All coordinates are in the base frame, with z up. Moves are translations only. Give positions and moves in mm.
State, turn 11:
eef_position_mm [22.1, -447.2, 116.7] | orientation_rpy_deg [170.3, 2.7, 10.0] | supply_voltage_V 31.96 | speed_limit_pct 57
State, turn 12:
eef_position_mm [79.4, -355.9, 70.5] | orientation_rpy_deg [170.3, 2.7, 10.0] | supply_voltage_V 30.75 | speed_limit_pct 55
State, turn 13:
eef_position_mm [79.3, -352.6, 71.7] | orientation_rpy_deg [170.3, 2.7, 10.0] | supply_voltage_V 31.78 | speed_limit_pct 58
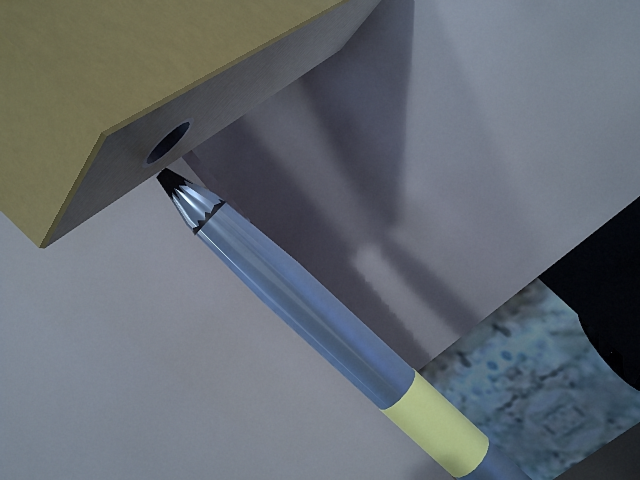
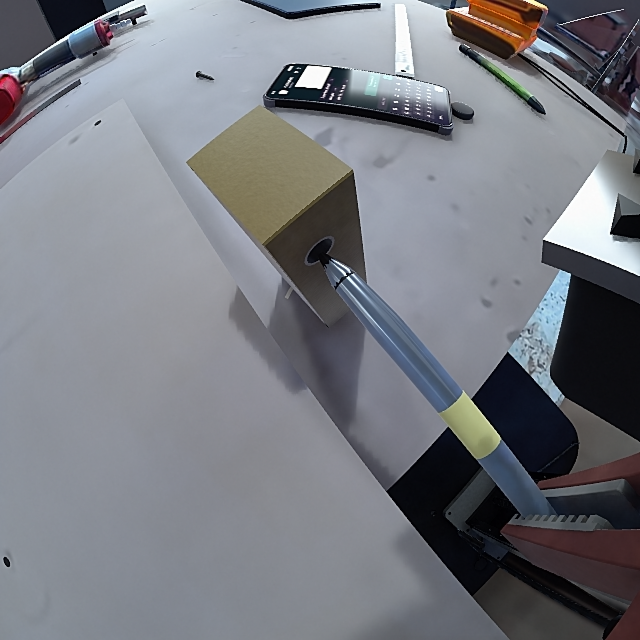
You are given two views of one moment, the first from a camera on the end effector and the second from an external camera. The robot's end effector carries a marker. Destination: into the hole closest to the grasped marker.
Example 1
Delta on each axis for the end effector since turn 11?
[57.2, 94.6, -45.0]
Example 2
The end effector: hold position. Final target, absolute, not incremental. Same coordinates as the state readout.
[79.3, -352.6, 71.7]
